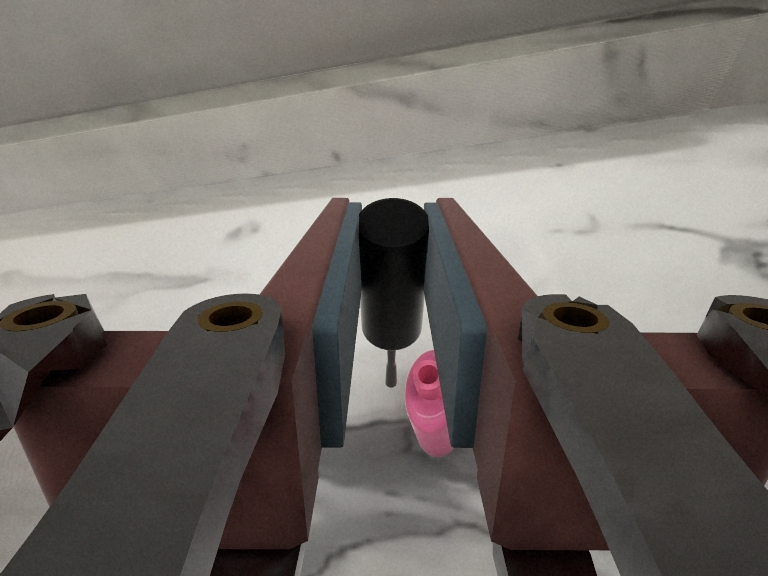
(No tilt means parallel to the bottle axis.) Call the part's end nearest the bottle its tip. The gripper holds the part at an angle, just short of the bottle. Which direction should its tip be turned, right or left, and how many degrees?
Right, 12 degrees
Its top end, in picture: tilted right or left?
right
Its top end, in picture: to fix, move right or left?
left
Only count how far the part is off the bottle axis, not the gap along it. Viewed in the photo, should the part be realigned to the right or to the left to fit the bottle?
Right
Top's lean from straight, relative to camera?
3° away from the camera.
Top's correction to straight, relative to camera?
3° toward the camera.
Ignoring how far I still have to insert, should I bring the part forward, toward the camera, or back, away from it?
I should bring it back.
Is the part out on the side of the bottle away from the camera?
No
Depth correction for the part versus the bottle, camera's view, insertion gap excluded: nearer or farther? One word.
farther
